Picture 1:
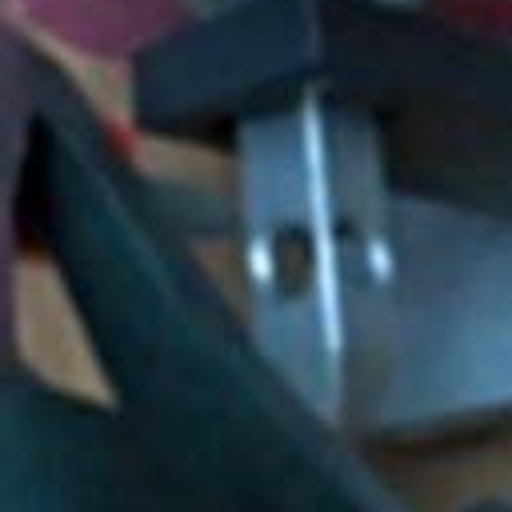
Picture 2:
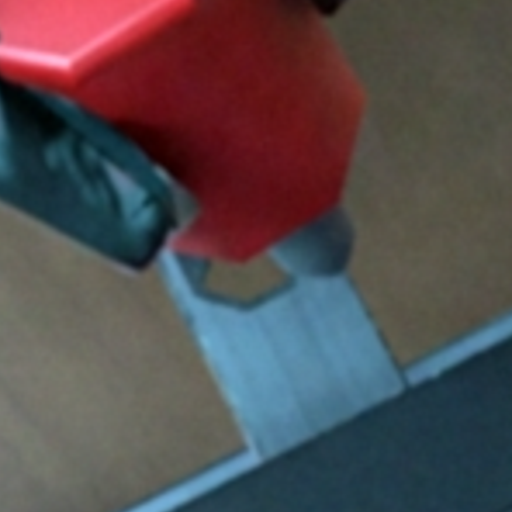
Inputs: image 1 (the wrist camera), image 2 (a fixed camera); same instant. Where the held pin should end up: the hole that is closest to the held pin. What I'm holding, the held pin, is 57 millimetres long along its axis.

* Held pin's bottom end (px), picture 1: [235, 222]
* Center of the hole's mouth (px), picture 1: [285, 258]
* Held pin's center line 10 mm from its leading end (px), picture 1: [182, 210]
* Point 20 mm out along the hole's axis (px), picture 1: [149, 232]
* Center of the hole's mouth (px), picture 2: [242, 245]
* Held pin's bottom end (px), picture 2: [332, 261]
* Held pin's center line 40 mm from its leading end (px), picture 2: [163, 48]
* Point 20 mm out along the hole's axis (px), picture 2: [216, 142]
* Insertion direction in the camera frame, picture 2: [0.01, 0.34, 0.94]
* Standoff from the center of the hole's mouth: 2.3 mm
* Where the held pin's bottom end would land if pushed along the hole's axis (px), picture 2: [333, 270]
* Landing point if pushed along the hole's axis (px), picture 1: [250, 225]
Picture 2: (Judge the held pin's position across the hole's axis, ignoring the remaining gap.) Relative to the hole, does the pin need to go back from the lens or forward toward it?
Back from the lens, 3.1 mm.
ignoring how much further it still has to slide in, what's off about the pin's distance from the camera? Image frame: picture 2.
it's too close
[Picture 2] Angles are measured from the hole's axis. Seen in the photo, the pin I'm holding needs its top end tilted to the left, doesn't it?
No
